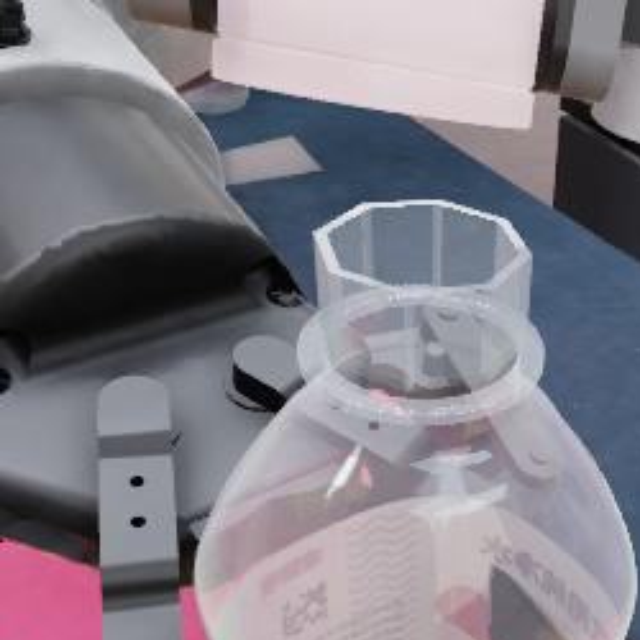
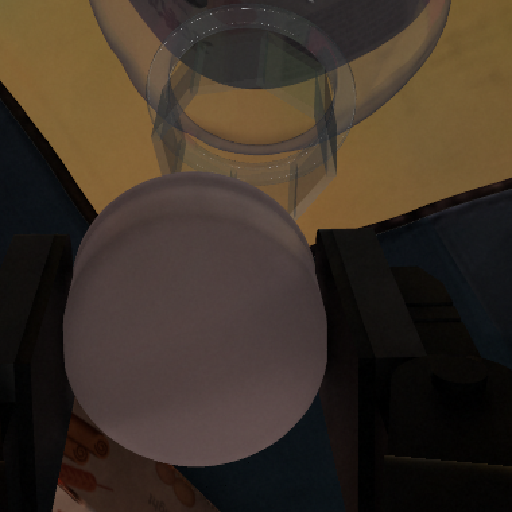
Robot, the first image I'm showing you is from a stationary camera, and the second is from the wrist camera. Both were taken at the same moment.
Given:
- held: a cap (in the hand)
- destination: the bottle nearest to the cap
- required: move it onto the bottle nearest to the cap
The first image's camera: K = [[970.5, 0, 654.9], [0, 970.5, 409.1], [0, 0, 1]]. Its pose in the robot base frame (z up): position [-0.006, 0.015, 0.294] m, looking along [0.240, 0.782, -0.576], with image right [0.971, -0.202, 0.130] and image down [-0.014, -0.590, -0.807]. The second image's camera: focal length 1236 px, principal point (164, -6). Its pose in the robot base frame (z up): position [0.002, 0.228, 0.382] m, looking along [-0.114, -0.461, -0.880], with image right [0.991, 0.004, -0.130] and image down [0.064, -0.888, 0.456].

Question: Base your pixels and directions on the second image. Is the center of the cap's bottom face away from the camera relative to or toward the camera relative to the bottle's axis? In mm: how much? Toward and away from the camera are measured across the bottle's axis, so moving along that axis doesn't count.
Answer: Away, 7.9 mm

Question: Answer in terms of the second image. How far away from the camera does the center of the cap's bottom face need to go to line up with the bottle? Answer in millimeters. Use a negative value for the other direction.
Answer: -7.9

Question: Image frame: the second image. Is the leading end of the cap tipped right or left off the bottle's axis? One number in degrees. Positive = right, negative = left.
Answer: -4

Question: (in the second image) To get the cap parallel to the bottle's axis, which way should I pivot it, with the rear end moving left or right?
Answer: Left

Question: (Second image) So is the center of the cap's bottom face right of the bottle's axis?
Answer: No

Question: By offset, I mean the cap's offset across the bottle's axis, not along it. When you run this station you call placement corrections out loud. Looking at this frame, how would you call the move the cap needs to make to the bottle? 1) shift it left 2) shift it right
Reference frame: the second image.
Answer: 2

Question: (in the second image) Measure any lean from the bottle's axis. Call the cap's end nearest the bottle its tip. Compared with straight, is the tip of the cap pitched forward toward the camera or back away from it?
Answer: The tip is pitched back away from the camera.

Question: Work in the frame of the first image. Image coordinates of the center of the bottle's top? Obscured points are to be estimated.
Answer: (424, 243)

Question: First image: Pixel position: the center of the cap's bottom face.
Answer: (378, 103)

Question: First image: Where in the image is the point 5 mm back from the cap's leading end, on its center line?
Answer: (382, 53)

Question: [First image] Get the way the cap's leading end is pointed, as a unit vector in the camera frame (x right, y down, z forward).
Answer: [-0.17, 0.94, 0.29]

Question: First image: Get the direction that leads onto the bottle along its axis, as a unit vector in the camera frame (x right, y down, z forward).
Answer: [-0.13, 0.81, 0.58]

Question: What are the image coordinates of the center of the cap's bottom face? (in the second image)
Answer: (194, 288)

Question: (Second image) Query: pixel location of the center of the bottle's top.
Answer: (243, 156)

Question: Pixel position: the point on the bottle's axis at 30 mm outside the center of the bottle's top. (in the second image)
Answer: (225, 299)

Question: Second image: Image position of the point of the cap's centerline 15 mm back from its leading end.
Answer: (194, 340)

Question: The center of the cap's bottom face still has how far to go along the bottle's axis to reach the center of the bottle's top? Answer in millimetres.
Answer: 19.9 mm

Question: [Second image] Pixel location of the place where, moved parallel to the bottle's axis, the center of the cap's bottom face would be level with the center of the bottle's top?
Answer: (209, 196)

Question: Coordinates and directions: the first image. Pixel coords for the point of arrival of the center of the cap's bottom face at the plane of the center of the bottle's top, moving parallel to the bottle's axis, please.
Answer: (384, 271)

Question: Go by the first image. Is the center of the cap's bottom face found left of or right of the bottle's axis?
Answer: Left

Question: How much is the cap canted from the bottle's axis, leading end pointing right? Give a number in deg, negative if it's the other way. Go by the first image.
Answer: -6

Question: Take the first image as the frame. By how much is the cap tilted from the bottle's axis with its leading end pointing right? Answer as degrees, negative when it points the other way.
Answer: -6
